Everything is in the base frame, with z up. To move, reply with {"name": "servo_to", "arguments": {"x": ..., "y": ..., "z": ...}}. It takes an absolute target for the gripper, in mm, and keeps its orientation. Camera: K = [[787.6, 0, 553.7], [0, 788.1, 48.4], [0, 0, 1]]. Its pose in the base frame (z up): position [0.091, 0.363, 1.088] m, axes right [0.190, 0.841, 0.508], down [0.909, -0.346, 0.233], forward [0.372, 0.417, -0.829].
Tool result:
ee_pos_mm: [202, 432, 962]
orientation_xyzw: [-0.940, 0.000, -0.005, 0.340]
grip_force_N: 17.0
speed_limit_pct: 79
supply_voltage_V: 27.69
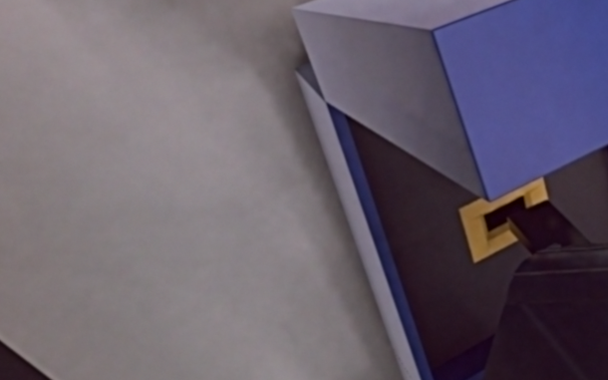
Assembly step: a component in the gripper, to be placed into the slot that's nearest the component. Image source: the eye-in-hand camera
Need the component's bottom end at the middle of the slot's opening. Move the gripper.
{"name": "servo_to", "arguments": {"x": 212, "y": 433, "z": 944}}
